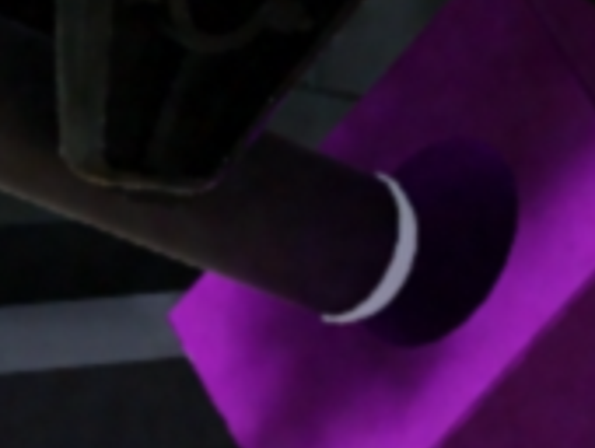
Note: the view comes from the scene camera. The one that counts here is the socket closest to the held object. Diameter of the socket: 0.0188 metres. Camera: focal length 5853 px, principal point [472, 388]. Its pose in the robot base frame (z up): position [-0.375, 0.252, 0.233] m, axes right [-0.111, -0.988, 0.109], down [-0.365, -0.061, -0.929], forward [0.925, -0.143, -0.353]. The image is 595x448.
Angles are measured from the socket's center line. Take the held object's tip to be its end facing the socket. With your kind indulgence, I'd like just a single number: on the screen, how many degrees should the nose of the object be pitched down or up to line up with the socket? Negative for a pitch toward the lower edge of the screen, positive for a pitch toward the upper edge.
-4°

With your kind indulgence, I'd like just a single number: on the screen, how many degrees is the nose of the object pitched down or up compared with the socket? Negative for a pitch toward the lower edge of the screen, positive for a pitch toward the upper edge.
+4°

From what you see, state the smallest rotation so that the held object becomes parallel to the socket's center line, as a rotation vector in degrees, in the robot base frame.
[4, 1, 1]

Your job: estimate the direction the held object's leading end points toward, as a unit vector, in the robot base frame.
[0.43, -0.80, -0.41]

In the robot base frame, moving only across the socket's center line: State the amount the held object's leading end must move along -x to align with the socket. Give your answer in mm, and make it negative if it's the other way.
3

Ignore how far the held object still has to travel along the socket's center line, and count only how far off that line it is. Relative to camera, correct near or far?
Near

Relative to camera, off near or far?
Far

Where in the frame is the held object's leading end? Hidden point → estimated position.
[376, 256]

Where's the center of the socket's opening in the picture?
[433, 242]

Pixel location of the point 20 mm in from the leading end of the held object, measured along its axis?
[203, 186]

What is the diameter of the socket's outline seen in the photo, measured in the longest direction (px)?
224

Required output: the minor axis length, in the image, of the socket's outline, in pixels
149

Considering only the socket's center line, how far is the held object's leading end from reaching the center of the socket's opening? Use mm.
1 mm

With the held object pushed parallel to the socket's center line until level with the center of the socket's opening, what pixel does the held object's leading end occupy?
[387, 262]
